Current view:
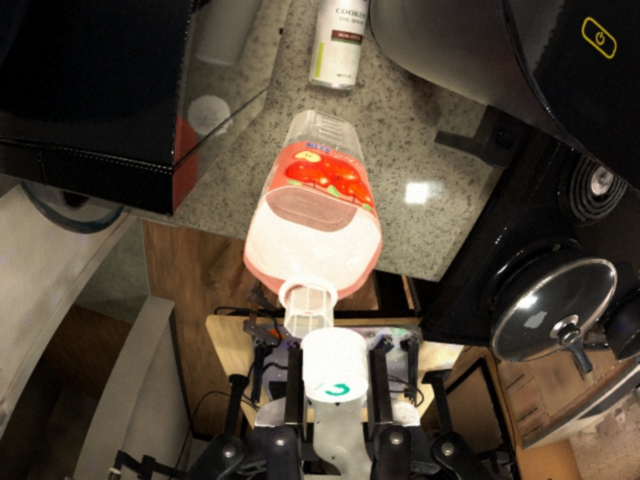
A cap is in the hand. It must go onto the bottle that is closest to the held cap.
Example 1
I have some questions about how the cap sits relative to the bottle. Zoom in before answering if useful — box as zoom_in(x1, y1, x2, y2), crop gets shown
zoom_in(280, 260, 430, 410)
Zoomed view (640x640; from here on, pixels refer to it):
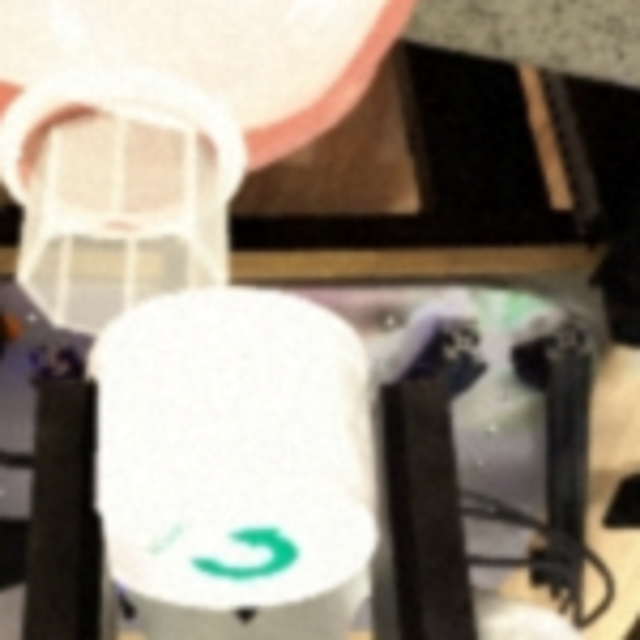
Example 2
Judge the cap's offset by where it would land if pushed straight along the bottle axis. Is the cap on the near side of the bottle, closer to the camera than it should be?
Yes
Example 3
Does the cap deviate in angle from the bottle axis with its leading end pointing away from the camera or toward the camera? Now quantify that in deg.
away, 1°
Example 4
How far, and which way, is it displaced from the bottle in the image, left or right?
12 mm right
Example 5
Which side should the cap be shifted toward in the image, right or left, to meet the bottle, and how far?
Left, 12 mm
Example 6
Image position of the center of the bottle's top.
(122, 281)
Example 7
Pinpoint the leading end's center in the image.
(227, 370)
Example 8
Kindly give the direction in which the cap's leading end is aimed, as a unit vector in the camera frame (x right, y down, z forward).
[0.02, -0.57, 0.82]
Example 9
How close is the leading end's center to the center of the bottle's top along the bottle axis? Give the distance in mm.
14 mm
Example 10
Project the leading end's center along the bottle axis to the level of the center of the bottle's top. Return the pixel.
(226, 271)
